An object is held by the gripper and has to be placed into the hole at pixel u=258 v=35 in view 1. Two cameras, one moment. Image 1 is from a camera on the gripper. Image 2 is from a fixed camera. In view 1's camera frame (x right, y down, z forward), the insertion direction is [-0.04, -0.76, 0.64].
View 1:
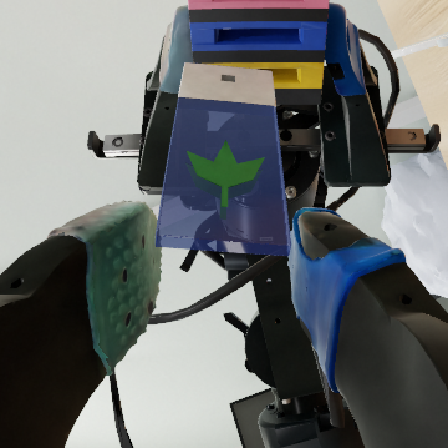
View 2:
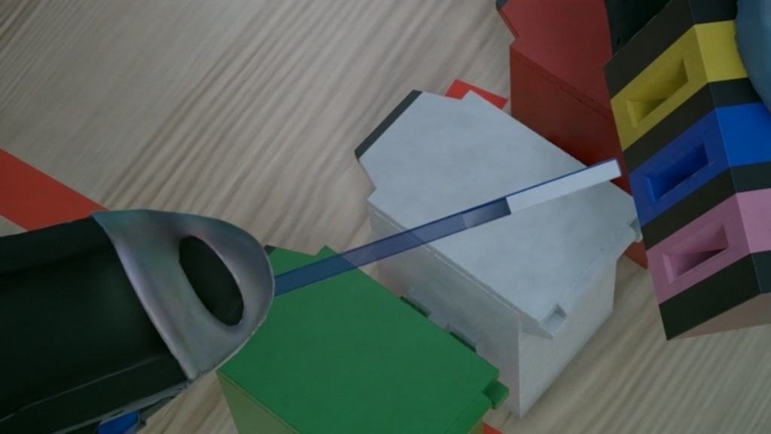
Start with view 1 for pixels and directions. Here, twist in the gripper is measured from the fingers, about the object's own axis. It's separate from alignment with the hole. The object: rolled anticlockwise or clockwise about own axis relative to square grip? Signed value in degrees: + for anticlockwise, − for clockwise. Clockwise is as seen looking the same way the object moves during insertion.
-8
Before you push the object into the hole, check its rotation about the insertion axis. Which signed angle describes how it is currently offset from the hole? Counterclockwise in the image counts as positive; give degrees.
-8°
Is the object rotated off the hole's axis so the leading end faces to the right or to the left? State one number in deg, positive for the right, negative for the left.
-1
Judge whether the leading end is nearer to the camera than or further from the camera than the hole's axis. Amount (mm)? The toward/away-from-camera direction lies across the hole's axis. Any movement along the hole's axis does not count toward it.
0 mm
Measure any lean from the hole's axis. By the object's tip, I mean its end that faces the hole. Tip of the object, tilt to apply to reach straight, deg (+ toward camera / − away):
10°
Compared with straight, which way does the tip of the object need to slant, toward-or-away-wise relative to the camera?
Toward the camera
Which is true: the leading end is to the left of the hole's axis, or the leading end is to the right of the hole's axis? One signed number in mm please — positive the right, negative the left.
-9
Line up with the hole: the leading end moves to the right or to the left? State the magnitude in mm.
right, 9 mm
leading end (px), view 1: (228, 71)
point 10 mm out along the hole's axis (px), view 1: (258, 52)
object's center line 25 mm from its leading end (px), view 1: (226, 112)
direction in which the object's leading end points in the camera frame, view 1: [-0.08, -0.64, 0.77]
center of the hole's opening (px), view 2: (675, 171)
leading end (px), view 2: (593, 175)
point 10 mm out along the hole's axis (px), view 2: (627, 178)
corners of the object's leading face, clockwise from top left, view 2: (565, 176), (616, 156), (623, 175), (571, 193)
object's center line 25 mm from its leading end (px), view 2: (470, 218)
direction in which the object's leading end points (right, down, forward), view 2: [0.91, -0.31, 0.28]
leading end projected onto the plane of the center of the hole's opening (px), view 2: (694, 161)
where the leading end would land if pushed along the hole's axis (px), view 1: (231, 34)
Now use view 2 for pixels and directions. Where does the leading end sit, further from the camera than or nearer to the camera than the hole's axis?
nearer
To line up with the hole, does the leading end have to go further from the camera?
yes
